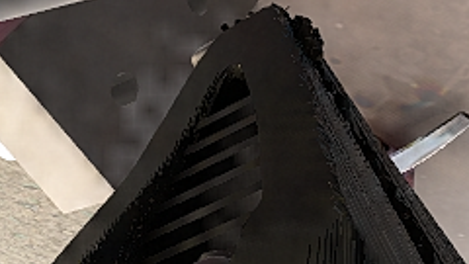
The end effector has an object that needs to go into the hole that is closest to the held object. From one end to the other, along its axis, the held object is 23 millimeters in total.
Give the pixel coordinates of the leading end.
(198, 60)
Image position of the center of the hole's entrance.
(125, 89)
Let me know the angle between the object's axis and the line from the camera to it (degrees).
45 degrees
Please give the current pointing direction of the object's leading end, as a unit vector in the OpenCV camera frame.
[-0.73, 0.32, 0.60]
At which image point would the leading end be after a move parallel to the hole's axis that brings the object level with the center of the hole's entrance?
(132, 86)
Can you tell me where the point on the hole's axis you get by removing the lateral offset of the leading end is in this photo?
(191, 63)
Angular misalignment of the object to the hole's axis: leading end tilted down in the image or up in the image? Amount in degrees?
0 degrees
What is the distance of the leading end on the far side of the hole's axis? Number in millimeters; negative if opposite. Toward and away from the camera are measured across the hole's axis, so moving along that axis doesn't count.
2
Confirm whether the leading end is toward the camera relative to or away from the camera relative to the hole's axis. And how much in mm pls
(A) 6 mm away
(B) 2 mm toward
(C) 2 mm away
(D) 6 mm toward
C
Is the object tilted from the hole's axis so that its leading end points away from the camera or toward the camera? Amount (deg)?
away, 1 degree
